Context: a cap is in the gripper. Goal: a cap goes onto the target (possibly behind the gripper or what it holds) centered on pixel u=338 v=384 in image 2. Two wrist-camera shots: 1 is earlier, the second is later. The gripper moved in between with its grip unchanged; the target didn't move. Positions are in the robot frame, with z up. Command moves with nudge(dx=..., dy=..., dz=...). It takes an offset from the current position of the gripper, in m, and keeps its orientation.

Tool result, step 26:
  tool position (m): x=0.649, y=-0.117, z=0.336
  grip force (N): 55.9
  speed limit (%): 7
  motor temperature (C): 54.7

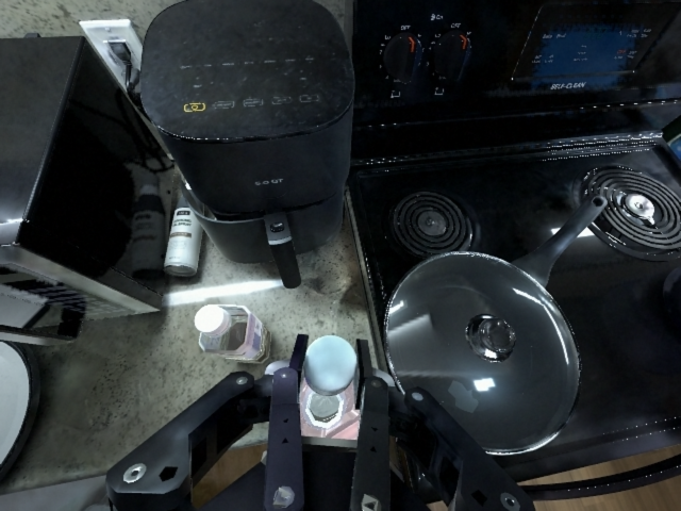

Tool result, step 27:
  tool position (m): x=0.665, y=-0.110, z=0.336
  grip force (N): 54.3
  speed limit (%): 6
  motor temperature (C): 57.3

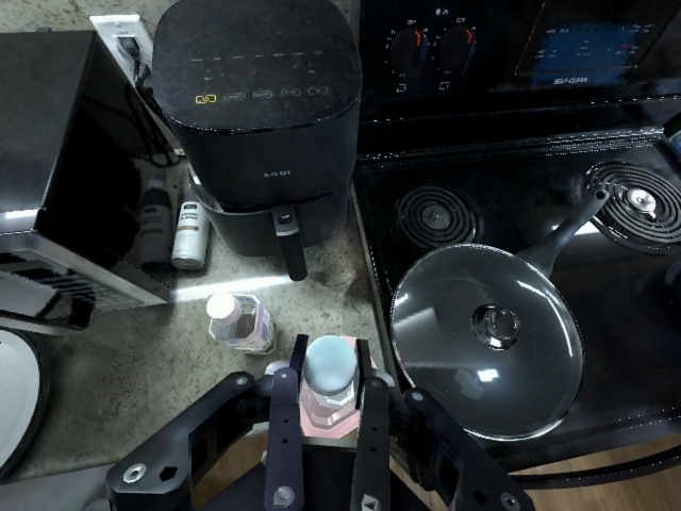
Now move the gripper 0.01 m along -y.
nudge(dx=0.000, dy=-0.010, dz=0.000)
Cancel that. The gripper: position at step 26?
x=0.649, y=-0.117, z=0.336
